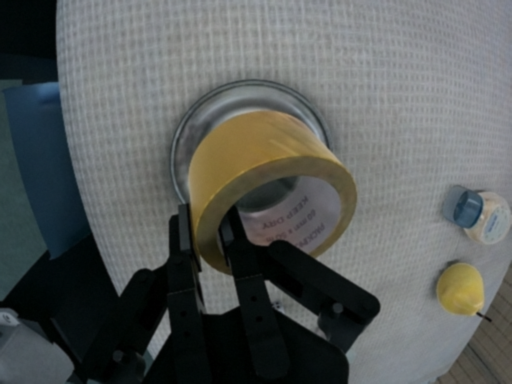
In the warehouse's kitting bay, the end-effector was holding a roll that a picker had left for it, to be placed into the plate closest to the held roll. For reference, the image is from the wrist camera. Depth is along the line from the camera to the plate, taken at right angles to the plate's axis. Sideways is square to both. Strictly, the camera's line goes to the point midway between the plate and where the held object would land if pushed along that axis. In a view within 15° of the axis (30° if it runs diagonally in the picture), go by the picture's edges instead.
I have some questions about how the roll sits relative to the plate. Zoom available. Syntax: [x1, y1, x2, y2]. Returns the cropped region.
[100, 20, 400, 320]
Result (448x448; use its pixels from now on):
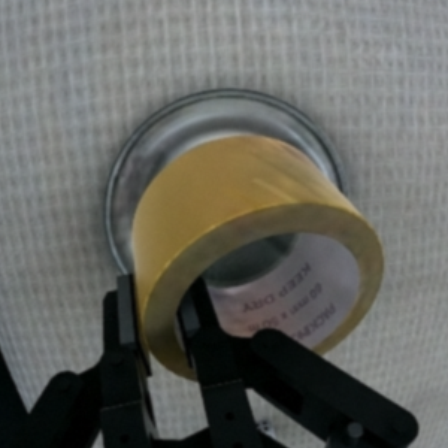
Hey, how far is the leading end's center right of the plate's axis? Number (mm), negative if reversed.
-0.8
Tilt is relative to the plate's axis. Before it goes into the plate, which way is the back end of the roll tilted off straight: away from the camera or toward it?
The back end is tilted 21° away from the camera.
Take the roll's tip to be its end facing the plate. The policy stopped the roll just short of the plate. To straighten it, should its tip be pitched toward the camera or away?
Its tip should be pitched away from the camera.
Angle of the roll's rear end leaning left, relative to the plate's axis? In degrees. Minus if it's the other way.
0
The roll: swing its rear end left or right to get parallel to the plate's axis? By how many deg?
0 deg
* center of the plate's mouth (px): [230, 217]
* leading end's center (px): [235, 231]
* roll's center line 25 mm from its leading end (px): [250, 264]
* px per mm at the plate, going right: 1.8
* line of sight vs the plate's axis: 16 deg
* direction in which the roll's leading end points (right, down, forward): [-0.26, -0.62, 0.74]
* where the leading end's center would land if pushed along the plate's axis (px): [228, 216]
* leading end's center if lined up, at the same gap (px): [237, 232]
